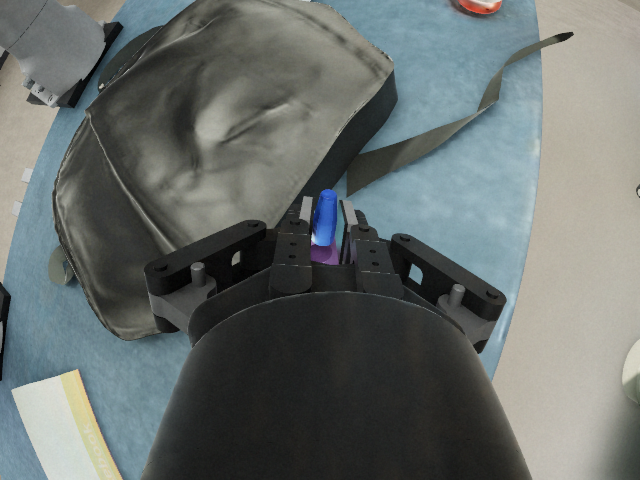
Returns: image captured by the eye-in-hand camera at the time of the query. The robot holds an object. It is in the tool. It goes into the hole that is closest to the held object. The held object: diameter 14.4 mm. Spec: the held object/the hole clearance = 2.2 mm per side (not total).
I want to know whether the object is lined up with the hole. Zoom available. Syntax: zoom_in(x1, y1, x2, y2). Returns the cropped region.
zoom_in(270, 170, 390, 290)
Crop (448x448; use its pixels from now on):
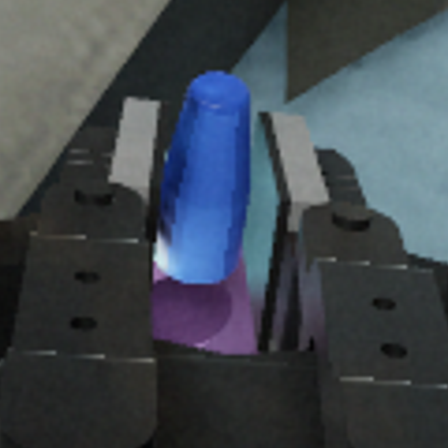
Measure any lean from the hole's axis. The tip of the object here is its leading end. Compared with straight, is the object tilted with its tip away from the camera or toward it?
It's tilted with its tip away from the camera.
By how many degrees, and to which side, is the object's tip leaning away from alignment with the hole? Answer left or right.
14 degrees, left
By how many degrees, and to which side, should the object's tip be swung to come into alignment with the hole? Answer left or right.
14 degrees, right
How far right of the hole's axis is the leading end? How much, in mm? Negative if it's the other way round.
4.9
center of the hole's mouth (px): [177, 310]
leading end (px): [195, 252]
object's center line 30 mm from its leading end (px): [217, 107]
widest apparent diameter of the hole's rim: 112 px
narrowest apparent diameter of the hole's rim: 74 px
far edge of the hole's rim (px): [170, 275]
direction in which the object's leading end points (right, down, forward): [-0.10, 0.69, 0.72]
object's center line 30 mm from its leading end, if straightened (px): [163, 95]
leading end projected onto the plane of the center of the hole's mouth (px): [207, 310]
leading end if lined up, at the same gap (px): [164, 253]
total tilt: 16 degrees
